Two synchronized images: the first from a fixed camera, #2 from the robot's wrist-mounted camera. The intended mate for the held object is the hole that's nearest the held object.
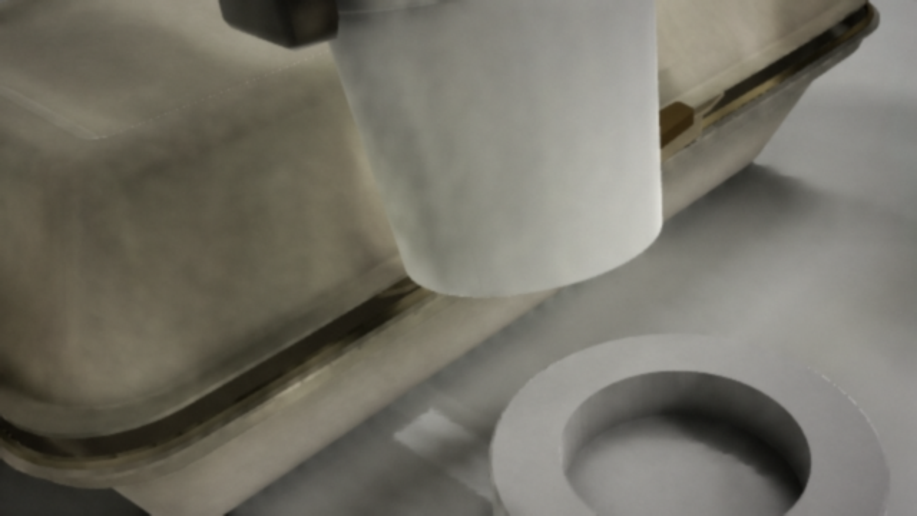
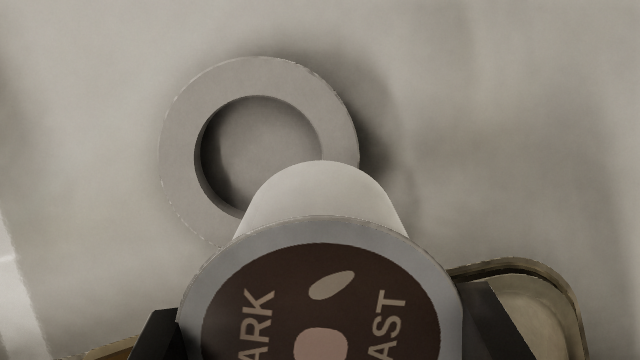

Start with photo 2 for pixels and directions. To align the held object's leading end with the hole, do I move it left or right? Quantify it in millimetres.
left, 19.2 mm

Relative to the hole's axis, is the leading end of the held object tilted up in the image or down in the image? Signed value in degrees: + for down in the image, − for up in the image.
-12.7

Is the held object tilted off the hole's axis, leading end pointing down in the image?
no

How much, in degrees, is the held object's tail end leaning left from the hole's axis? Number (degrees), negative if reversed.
0.0

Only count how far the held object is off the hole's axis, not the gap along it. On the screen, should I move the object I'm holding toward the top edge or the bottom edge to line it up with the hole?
top

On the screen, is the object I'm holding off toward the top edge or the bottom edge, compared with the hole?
bottom

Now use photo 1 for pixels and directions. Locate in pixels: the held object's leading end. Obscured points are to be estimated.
(532, 240)

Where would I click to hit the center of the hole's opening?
(682, 448)

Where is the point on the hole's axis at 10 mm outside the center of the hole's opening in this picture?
(683, 401)

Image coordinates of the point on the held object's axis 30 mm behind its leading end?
(492, 31)

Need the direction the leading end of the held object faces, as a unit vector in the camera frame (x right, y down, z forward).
[0.20, 0.91, 0.36]

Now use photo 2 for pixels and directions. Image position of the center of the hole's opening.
(258, 159)

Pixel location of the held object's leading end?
(320, 229)

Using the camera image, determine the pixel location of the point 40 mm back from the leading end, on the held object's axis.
(320, 333)

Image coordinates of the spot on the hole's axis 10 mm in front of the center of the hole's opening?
(254, 165)

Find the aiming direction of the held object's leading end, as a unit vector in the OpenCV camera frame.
[0.00, -0.40, 0.92]

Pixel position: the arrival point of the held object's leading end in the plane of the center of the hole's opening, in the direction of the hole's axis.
(320, 193)

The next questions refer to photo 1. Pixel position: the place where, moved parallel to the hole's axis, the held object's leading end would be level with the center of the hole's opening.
(546, 459)

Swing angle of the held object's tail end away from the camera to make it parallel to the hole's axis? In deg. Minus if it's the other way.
-10.4

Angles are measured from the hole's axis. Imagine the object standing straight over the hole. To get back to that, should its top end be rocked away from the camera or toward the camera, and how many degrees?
Toward the camera, 10.4 degrees.
